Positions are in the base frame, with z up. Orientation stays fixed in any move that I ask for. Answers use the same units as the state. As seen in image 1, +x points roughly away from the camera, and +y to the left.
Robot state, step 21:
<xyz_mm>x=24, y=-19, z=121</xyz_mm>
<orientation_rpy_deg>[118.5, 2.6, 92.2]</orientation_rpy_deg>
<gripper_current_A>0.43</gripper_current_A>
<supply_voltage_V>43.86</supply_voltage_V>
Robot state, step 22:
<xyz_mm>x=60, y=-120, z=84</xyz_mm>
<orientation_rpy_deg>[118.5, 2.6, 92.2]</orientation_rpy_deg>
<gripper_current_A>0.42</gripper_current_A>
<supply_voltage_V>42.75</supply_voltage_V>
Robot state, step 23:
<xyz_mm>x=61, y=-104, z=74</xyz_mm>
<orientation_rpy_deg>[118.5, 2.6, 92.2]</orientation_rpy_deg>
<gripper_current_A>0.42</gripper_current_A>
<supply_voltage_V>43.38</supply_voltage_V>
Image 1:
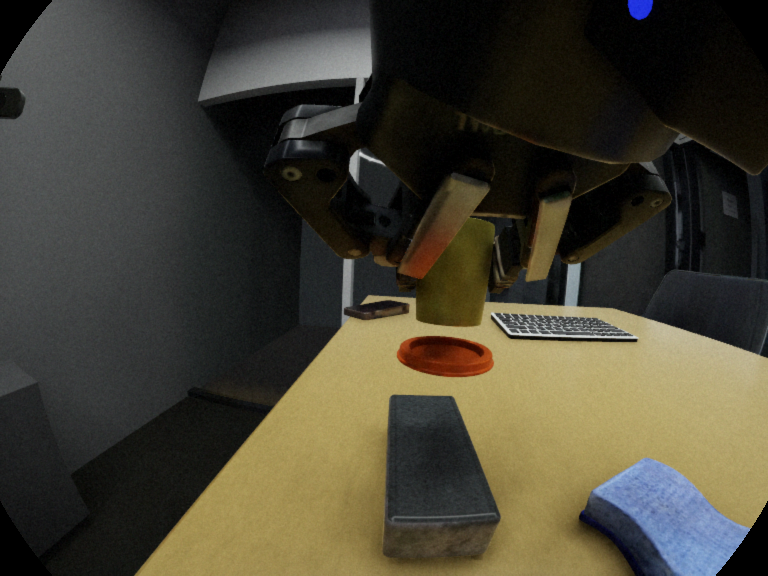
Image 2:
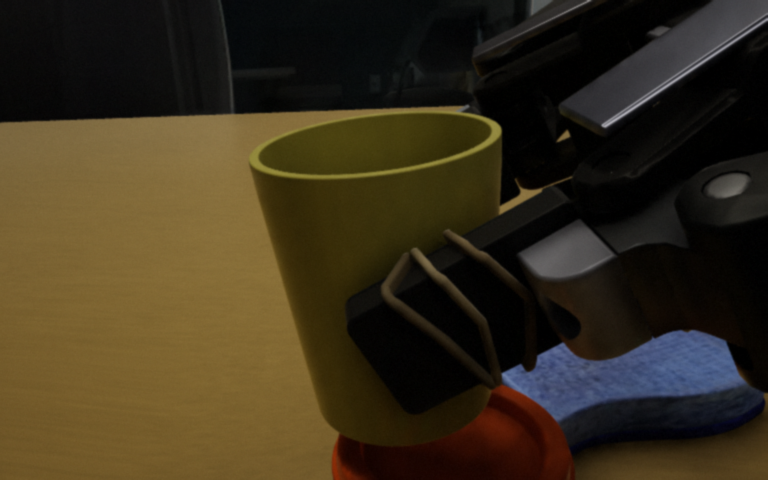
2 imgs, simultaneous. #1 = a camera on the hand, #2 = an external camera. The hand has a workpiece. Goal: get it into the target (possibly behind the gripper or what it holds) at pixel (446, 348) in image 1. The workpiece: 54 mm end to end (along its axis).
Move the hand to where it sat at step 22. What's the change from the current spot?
x=-1, y=-16, z=10
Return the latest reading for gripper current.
0.42 A
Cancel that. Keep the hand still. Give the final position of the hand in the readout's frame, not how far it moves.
x=61, y=-104, z=74
